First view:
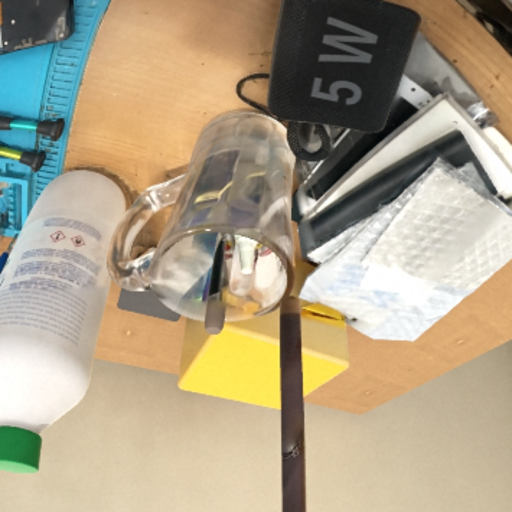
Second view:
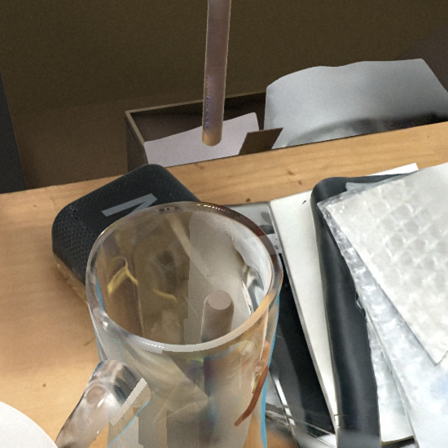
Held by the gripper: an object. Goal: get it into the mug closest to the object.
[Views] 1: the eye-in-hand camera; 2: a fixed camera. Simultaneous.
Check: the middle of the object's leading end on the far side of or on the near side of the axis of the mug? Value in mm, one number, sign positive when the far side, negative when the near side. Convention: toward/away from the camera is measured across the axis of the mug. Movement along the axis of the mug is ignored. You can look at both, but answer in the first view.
-23.5

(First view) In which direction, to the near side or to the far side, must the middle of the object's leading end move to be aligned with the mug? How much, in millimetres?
far side, 23.5 mm

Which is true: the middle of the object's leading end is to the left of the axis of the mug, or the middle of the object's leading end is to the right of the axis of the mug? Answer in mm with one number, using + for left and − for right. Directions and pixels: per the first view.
-30.6

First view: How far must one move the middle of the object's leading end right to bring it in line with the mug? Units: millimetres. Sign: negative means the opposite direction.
-30.6

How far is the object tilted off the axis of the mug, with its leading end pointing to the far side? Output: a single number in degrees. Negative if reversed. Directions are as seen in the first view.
-1

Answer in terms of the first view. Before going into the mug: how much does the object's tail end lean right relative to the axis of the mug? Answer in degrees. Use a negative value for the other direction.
0
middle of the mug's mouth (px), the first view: [220, 282]
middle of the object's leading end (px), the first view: [290, 299]
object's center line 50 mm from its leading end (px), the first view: [291, 418]
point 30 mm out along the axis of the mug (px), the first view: [215, 332]
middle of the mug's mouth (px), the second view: [183, 272]
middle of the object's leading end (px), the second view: [211, 140]
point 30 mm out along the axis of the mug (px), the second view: [184, 217]
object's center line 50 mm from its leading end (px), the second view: [216, 30]
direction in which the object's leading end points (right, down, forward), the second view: [-0.07, 0.58, 0.81]
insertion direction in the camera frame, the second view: [-0.07, 0.59, 0.81]
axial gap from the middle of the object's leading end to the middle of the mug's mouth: 29.3 mm
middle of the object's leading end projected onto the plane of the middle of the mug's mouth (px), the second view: [209, 196]
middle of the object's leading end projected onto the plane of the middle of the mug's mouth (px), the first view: [288, 250]

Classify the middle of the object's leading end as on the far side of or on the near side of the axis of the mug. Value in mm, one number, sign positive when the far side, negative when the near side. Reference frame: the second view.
+37.6

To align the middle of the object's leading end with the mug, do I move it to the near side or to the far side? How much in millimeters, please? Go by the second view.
near side, 37.6 mm
